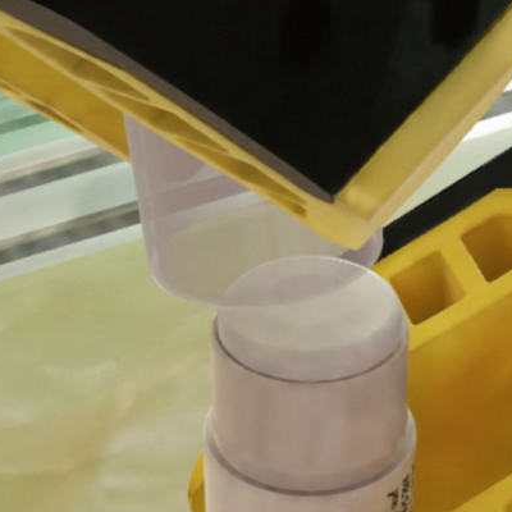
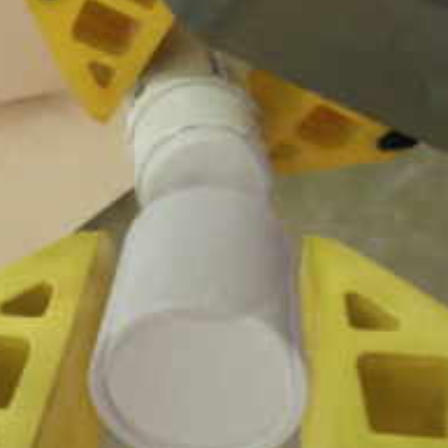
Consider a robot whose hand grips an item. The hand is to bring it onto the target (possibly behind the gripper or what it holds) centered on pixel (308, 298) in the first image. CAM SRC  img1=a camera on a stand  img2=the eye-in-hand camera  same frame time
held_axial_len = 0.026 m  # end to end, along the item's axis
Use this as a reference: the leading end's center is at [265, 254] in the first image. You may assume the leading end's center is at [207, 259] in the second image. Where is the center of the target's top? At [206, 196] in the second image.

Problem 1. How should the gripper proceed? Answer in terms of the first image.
Swing the item's rear end 5° to the right and 6° toward the viewer, pivoting on its leading end. Move the item 0.5 cm to the right and 0.4 cm away from the viewer. Then guide it straight on.
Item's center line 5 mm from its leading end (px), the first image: [260, 212]
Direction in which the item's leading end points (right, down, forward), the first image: [0.11, 0.82, 0.56]
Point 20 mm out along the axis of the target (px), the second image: [219, 275]
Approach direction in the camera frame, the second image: [-0.04, -0.43, 0.90]
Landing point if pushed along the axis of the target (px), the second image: [203, 228]
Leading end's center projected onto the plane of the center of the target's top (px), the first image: [267, 317]
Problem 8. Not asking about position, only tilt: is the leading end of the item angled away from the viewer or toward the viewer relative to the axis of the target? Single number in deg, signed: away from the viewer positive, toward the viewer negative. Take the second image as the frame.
1
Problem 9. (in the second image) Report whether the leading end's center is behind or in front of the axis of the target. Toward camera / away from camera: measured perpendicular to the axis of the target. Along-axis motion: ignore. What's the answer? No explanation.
Behind
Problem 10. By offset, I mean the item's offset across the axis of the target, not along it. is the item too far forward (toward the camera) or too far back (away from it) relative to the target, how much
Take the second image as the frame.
too far back, 6 mm
